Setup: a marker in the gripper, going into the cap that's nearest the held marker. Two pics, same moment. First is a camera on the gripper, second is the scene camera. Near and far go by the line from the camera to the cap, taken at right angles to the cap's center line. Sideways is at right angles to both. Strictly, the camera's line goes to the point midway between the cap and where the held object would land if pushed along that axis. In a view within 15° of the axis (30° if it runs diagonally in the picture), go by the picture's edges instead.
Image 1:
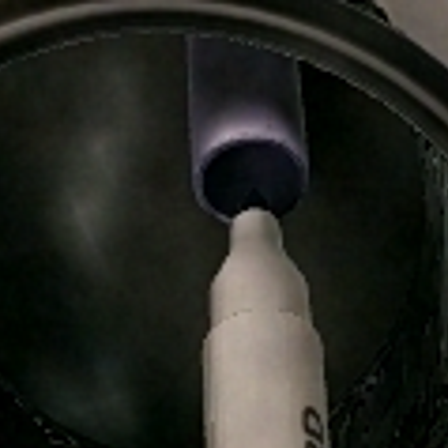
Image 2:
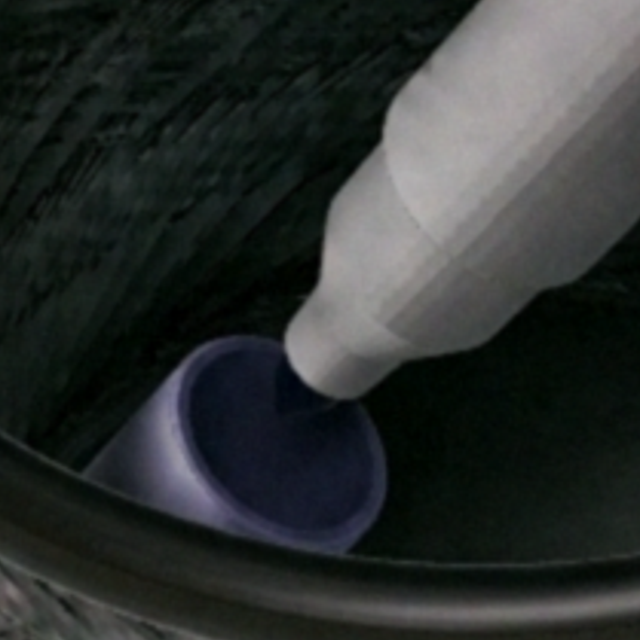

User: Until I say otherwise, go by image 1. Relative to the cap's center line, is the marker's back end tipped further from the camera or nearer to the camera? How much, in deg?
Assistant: 1° nearer

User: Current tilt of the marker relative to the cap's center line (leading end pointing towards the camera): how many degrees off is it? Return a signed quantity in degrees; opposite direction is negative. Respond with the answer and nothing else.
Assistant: -1

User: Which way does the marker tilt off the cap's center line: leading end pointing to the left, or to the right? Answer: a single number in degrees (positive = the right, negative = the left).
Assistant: 1

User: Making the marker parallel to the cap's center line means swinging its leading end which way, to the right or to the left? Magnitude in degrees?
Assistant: 1° left

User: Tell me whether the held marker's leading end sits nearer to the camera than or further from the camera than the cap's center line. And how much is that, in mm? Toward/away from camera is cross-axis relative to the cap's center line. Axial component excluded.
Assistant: 1.8 mm nearer
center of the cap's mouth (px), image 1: [251, 182]
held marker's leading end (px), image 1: [253, 192]
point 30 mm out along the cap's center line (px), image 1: [264, 366]
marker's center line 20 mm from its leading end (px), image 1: [259, 312]
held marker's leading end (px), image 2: [283, 404]
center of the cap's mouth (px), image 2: [281, 439]
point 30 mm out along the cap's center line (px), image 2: [532, 180]
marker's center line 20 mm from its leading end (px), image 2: [443, 234]
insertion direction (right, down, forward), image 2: [-0.49, 0.50, 0.72]
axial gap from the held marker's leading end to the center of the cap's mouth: 3.5 mm
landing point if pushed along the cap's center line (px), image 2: [256, 433]
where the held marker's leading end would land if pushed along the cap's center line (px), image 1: [251, 172]
